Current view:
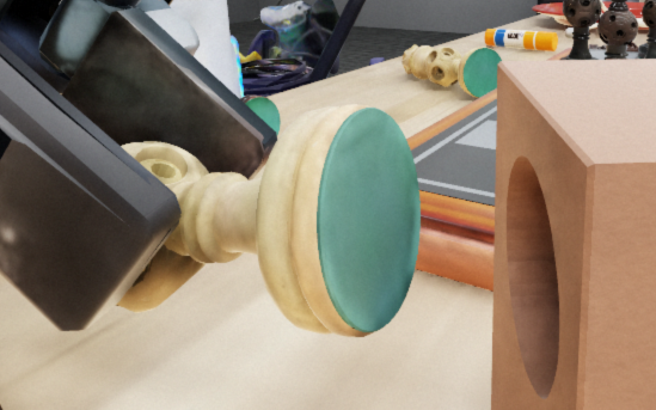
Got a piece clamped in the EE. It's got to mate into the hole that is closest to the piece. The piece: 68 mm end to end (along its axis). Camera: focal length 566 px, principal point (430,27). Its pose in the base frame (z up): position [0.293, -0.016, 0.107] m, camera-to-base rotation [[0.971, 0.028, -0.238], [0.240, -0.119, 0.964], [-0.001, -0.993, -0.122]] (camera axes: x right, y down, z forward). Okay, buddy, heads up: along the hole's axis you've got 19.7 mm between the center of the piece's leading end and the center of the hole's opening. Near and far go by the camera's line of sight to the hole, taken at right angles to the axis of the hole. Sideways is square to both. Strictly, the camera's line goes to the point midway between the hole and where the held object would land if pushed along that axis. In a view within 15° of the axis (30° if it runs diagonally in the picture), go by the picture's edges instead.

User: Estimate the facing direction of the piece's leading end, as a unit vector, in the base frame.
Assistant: [0.98, -0.11, 0.16]
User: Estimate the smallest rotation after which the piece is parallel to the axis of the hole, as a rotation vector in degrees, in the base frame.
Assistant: [-3, 9, 24]
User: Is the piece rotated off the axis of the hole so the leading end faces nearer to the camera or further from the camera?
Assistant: nearer
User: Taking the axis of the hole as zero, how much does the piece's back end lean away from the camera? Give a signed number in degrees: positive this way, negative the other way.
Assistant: 26
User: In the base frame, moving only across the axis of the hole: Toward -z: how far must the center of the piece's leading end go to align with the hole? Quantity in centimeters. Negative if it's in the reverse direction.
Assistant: 0.82
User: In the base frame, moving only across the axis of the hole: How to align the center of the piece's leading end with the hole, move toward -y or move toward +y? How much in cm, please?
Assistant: 0.01 cm -y
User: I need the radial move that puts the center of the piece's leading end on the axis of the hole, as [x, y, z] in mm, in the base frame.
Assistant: [0.0, -0.1, -8.2]
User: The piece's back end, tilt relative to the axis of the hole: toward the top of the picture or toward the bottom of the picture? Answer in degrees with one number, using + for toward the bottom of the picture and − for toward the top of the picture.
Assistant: -3
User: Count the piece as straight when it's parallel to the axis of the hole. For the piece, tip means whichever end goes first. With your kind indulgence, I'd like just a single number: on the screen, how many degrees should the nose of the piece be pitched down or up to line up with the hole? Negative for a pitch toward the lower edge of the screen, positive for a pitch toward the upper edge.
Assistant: +3°
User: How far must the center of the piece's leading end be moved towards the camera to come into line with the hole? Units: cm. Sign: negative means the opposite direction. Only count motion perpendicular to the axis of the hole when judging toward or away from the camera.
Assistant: -0.37
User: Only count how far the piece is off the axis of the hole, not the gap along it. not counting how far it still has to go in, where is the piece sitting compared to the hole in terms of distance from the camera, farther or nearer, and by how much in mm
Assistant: nearer, 3.7 mm
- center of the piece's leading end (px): (380,214)
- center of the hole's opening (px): (527,268)
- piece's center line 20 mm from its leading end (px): (256,215)
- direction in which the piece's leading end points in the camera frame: [0.93, -0.12, -0.36]
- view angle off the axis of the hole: 77°
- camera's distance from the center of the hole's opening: 8.4 cm
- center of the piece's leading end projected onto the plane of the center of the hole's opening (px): (528,209)
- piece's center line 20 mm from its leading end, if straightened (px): (225,219)
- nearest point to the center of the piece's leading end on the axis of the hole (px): (381,274)
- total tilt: 26°
